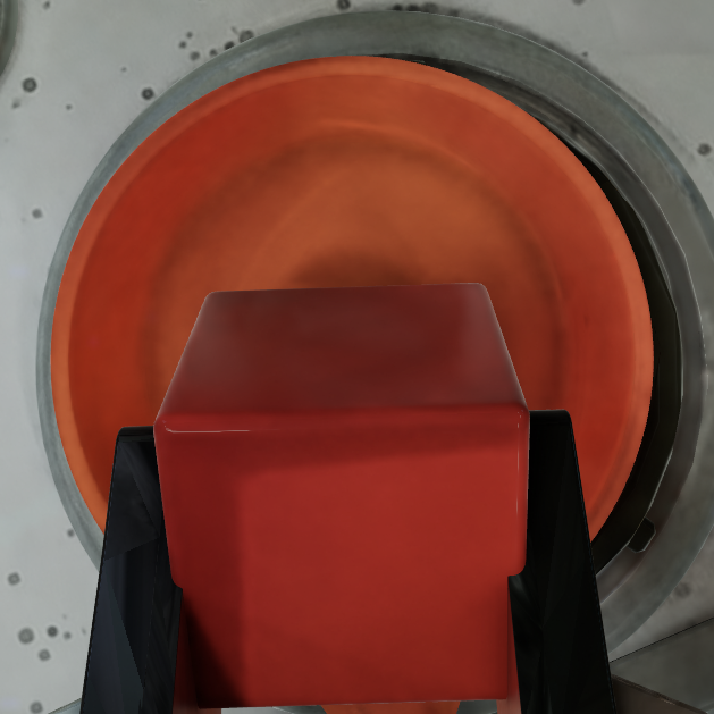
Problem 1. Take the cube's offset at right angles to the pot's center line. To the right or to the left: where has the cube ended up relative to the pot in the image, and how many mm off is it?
To the right, 1 mm
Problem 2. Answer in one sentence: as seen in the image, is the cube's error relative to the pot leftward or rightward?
Its error is rightward.
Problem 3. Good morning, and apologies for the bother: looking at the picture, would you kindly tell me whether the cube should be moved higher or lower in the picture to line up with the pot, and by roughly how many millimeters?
Higher, by 3 mm
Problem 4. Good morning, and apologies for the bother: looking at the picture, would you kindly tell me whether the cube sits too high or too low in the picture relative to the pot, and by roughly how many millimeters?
Too low, by 3 mm
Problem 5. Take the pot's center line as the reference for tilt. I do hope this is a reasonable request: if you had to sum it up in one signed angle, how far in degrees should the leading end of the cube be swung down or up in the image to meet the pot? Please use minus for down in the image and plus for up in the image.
-22°
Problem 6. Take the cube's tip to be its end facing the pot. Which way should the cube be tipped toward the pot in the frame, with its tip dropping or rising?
dropping
